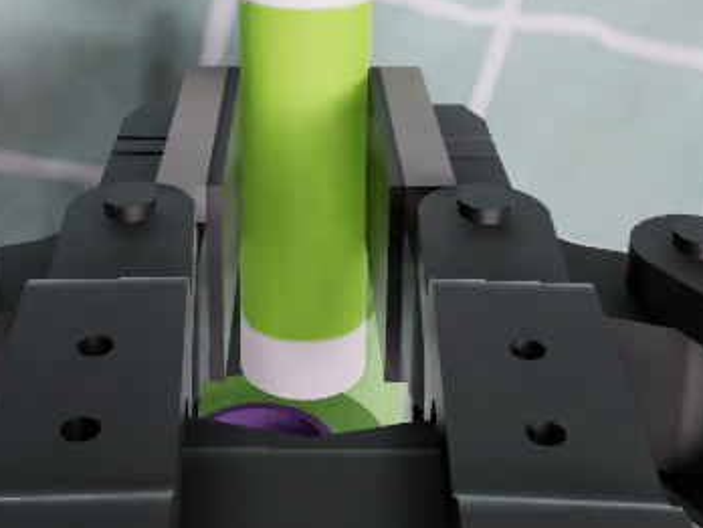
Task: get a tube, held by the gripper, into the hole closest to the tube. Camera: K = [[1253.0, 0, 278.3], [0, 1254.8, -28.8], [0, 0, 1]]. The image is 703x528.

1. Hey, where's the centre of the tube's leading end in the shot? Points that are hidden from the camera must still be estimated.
(302, 368)
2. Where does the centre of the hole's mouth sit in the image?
(258, 449)
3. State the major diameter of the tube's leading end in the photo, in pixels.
124 px
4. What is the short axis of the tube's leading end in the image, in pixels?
66 px
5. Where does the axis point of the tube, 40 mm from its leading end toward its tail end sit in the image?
(304, 77)
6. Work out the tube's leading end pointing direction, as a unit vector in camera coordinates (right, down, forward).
[0.00, 0.97, 0.22]
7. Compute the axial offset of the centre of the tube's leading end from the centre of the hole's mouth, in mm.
7.3 mm
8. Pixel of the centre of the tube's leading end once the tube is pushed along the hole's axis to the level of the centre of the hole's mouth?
(302, 416)
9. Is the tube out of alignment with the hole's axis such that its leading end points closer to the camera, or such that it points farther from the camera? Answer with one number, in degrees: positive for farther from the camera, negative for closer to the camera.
-2.1
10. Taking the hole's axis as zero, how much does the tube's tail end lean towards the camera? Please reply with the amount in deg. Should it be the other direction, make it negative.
-2.1
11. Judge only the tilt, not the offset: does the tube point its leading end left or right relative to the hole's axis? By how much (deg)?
0.0°
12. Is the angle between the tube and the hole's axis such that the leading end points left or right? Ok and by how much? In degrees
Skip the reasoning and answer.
0.0°
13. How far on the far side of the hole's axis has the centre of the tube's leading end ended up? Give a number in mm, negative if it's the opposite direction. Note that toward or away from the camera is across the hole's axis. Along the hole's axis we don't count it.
6.9
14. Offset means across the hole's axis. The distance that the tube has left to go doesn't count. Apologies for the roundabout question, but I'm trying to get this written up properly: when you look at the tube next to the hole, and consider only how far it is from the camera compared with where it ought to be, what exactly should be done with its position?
Move it closer to the camera
